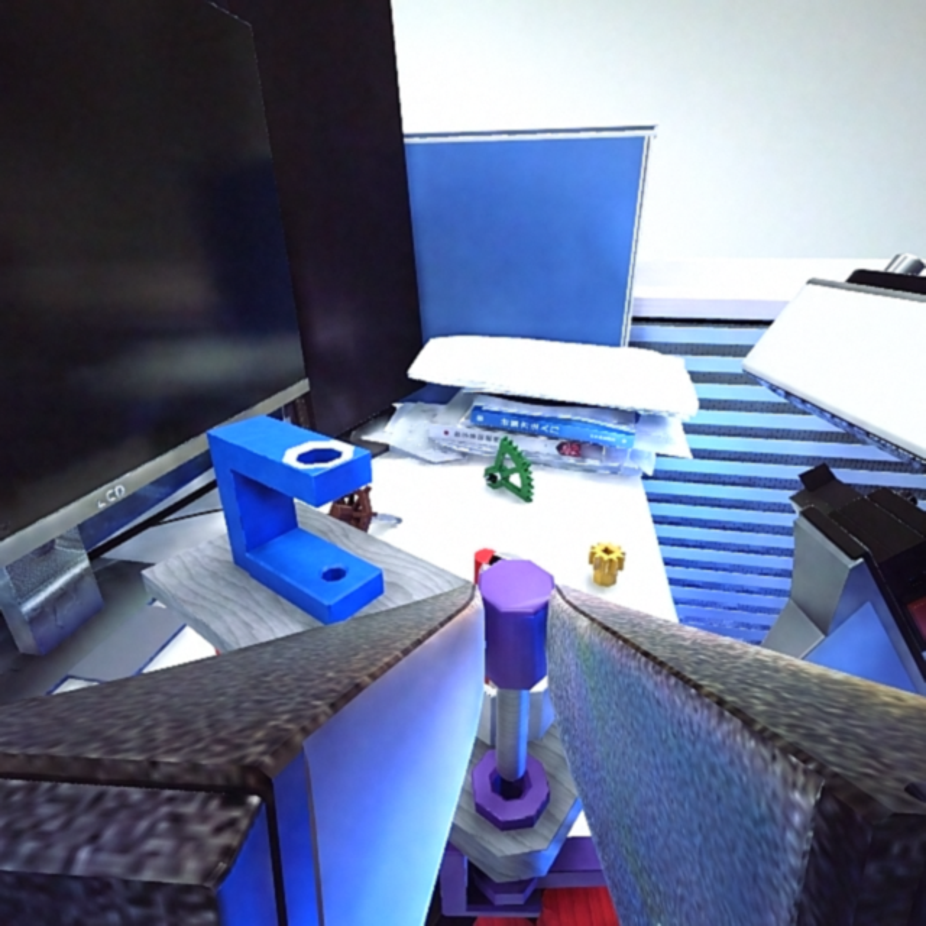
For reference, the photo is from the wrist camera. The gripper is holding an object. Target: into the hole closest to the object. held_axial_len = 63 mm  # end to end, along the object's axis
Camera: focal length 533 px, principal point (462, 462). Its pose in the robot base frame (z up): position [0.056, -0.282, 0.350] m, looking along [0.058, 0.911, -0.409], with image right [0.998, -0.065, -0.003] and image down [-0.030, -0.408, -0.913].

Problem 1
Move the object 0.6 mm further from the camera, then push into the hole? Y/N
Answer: No. That move goes the wrong way. Swing the object's tail end 8° further from the camera, pivoting on its lower end. Shift the object 0.6 mm nearer to the camera. Then slide it straight in.
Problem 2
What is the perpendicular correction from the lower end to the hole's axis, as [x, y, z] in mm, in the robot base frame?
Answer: [0.0, -0.6, 0.0]
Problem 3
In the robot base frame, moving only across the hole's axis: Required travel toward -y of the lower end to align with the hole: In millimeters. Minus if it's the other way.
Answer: 0.6
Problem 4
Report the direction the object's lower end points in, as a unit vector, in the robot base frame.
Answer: [0.03, 0.13, -0.99]
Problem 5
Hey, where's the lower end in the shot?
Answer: (510, 773)
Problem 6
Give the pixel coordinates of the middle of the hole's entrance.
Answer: (510, 780)
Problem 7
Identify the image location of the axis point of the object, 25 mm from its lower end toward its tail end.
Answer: (512, 710)
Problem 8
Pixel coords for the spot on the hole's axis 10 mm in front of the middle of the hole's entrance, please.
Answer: (511, 752)
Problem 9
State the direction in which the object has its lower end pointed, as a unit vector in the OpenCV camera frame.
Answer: [0.03, 0.85, 0.53]
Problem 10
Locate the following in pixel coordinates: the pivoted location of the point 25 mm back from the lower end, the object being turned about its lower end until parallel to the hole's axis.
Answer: (513, 697)
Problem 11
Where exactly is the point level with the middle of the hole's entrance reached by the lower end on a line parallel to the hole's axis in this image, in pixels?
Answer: (510, 778)
